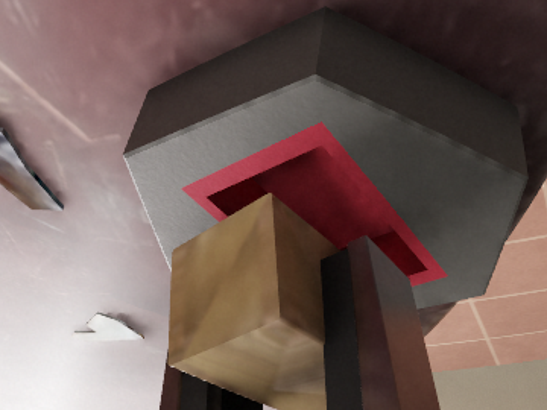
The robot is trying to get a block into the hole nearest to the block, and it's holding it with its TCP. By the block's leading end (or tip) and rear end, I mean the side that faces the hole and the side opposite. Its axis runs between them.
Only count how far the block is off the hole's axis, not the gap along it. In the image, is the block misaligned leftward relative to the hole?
Yes
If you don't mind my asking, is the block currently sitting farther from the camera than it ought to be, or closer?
closer
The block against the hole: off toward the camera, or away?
toward the camera
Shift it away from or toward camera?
Away
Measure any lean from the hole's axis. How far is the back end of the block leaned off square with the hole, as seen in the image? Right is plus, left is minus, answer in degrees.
11°
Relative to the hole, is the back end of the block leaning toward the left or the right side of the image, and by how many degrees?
Toward the right side, 11 degrees
